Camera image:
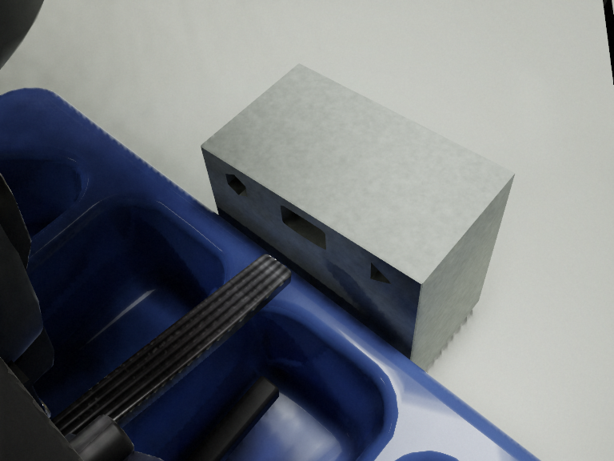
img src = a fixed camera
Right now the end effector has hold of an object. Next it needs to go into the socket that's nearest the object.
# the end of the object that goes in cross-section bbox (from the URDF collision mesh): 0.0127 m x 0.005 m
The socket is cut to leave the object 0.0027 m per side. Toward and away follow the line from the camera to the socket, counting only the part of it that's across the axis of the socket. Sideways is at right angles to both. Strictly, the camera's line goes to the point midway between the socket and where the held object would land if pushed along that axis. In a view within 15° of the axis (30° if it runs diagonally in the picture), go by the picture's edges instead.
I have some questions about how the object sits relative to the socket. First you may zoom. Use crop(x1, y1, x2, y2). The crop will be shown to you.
crop(120, 140, 390, 410)
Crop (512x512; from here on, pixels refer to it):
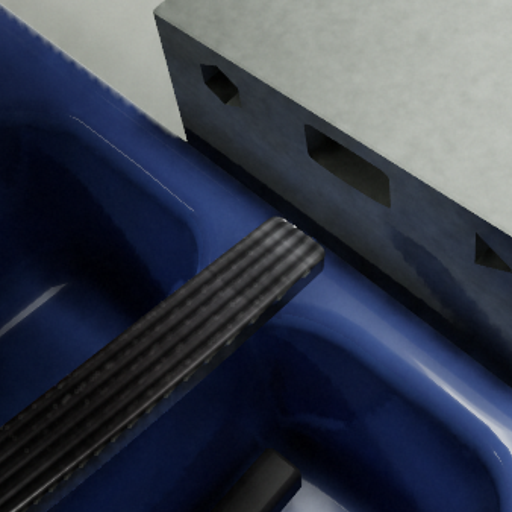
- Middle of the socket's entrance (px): (347, 166)
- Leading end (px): (301, 239)
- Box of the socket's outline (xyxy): [303, 124, 390, 207]
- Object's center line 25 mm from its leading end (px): (187, 333)
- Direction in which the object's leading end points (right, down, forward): [0.66, -0.53, 0.53]
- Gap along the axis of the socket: 15.0 mm
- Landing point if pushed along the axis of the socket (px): (361, 179)
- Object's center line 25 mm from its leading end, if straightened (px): (193, 349)
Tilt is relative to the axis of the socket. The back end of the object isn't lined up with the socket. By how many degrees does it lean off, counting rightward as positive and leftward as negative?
-5°
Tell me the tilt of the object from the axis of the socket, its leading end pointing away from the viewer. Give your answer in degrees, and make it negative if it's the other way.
7
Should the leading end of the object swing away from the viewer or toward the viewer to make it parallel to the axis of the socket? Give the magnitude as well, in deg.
7° toward
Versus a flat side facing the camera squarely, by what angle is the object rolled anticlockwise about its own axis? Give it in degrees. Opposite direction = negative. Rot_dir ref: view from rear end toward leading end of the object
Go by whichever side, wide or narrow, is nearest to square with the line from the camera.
28
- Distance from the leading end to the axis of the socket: 3.2 mm
